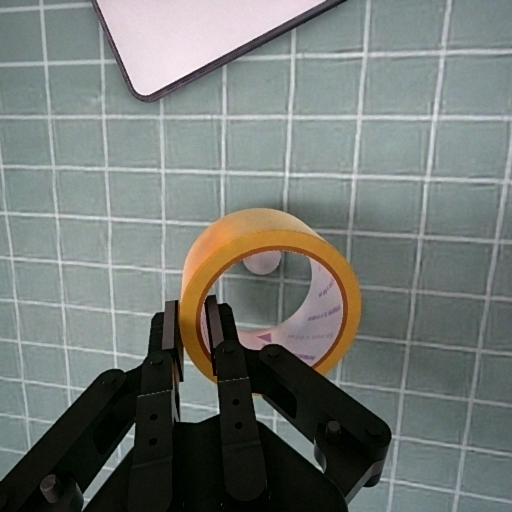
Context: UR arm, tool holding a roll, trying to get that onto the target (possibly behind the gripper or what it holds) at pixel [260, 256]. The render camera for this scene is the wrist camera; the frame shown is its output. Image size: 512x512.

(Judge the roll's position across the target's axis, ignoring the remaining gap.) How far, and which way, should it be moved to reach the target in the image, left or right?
3 mm left
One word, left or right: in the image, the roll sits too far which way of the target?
right
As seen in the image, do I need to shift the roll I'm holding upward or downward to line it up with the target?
upward
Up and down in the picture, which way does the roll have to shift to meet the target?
Up
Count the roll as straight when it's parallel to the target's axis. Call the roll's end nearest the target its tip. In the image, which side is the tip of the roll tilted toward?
Left
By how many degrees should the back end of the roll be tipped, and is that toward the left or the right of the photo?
19.4°, toward the left.
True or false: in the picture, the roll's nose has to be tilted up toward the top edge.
False
